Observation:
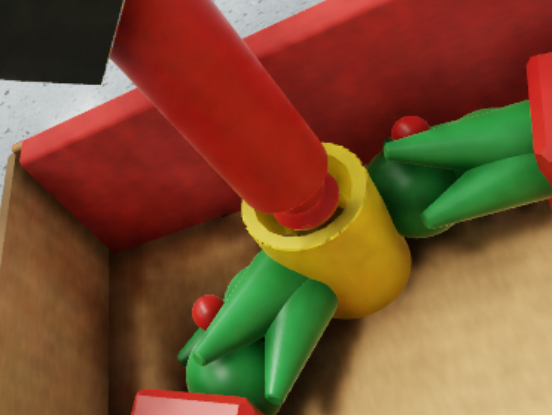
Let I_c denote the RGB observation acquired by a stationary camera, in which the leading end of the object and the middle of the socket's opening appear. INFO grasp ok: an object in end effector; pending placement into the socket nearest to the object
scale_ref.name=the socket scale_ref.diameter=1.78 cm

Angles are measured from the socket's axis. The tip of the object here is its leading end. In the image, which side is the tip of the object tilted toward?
Right
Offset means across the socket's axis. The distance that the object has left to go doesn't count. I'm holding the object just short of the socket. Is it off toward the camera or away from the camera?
It's off toward the camera.
